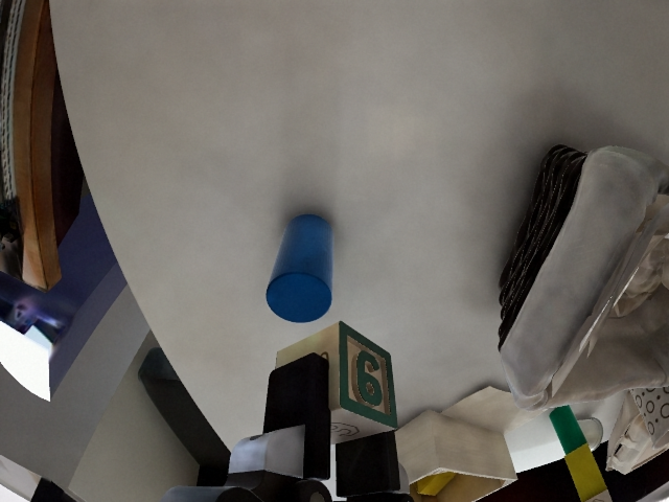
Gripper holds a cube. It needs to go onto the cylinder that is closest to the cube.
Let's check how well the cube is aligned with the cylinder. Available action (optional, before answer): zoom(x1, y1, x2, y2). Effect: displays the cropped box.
zoom(220, 270, 450, 500)
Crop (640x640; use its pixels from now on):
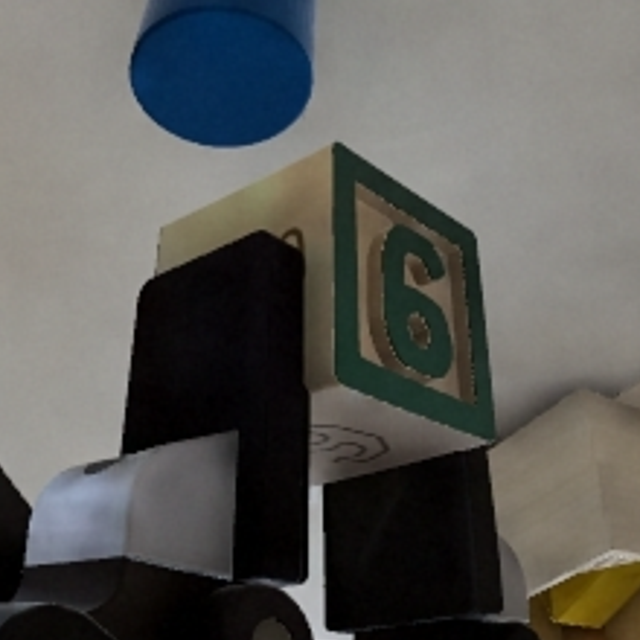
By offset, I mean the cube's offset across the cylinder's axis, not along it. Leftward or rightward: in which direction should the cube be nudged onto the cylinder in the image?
Leftward
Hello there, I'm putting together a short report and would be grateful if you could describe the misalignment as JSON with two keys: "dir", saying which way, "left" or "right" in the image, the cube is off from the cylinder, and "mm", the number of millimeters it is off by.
{"dir": "right", "mm": 15.8}
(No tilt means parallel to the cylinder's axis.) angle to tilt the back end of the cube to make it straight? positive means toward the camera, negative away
+12°
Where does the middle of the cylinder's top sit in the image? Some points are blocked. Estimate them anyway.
(219,84)
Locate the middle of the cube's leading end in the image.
(319,230)
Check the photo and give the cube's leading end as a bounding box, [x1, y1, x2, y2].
[160, 137, 476, 301]
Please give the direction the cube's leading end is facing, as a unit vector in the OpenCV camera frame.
[0.00, -0.67, 0.74]
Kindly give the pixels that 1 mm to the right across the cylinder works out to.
6.4
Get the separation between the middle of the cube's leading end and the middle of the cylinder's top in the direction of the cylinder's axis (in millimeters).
29.5 mm
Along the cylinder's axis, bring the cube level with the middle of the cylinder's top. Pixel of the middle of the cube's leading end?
(320,93)
